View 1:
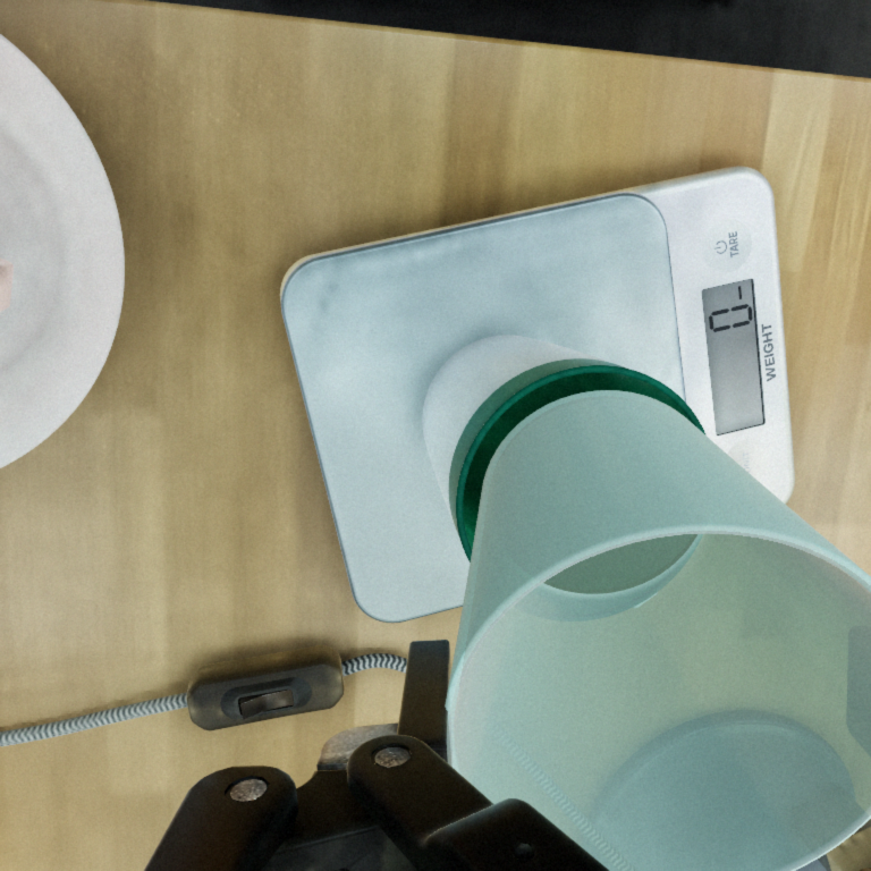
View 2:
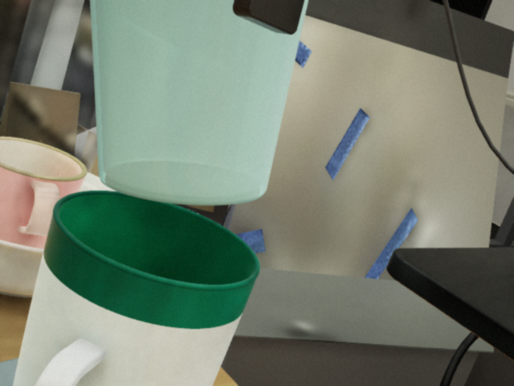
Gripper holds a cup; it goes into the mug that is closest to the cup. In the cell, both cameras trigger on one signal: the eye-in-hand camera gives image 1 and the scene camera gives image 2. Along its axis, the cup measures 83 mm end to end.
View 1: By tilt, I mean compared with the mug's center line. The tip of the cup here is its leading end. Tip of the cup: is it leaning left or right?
Right.
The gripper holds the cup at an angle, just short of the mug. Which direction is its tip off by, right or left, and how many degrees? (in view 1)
Right, 11 degrees
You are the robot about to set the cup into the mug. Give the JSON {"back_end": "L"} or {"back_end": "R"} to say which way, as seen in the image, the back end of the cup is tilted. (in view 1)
{"back_end": "L"}
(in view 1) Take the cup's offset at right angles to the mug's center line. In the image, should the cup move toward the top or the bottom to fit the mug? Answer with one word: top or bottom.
bottom
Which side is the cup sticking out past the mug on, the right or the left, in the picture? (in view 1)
left
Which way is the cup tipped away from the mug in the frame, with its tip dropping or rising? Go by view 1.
rising
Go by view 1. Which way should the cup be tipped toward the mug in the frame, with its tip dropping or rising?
dropping
